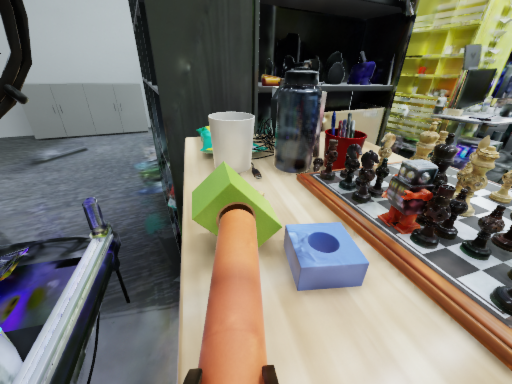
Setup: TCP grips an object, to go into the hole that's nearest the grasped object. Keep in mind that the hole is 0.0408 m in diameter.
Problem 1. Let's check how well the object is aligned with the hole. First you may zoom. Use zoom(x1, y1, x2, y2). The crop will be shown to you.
zoom(130, 120, 380, 370)
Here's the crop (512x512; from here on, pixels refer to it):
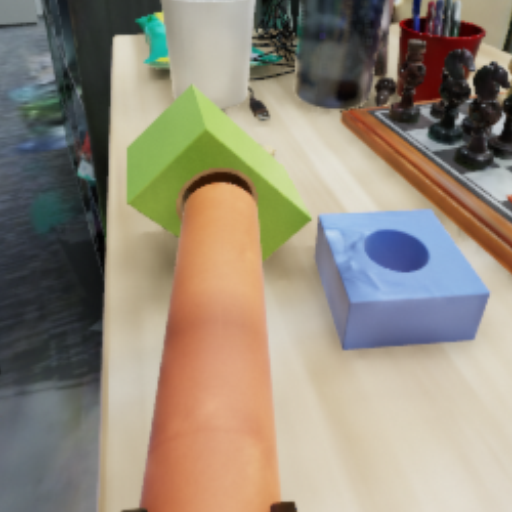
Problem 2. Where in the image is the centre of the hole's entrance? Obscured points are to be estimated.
[217, 203]
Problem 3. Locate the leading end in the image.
[220, 213]
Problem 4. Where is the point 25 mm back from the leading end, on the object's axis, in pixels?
[219, 246]
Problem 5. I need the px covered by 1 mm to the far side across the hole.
1.5
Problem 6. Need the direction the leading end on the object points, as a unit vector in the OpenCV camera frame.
[-0.05, -0.47, 0.88]
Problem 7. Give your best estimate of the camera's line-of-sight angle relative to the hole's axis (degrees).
36
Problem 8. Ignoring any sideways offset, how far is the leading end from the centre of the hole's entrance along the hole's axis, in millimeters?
26 mm
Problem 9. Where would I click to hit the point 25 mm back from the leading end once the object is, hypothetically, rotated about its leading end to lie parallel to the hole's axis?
[229, 245]
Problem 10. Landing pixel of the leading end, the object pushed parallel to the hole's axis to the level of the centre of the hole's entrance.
[212, 185]
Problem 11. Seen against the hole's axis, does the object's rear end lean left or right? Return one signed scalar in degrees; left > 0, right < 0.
10
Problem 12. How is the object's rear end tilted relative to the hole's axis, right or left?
left
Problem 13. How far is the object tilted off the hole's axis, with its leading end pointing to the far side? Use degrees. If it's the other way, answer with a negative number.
3
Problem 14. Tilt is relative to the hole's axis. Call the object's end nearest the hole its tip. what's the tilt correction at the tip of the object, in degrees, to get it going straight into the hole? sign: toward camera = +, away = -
+3°
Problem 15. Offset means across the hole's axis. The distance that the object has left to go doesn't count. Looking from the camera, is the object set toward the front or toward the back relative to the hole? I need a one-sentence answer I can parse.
It is set toward the front.
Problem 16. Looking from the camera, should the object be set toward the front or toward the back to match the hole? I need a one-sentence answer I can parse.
It should be set toward the back.
